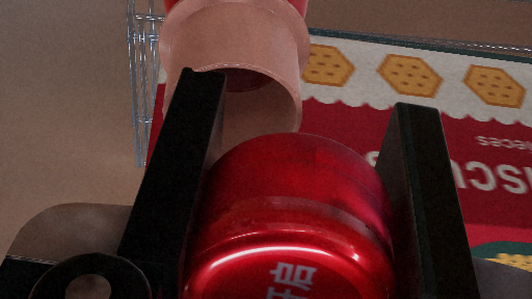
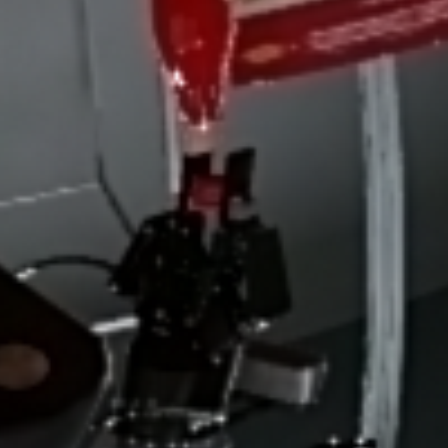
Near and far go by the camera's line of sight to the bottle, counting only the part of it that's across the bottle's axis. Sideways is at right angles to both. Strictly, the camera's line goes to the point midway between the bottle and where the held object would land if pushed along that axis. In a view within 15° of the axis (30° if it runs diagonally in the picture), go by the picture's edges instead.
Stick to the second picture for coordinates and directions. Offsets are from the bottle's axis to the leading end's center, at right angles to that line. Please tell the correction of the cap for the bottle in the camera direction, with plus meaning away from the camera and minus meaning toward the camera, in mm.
+6.2 mm
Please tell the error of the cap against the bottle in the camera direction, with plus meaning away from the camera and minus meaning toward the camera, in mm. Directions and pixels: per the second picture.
-6.2 mm
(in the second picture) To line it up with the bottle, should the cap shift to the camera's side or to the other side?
the other side
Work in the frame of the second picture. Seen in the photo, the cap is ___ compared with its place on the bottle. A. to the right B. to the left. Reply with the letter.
A
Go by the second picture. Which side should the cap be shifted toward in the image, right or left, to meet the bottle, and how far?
Left, 6.9 mm
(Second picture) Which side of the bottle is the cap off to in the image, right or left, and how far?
Right, 6.9 mm
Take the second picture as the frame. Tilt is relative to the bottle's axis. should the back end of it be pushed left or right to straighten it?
right
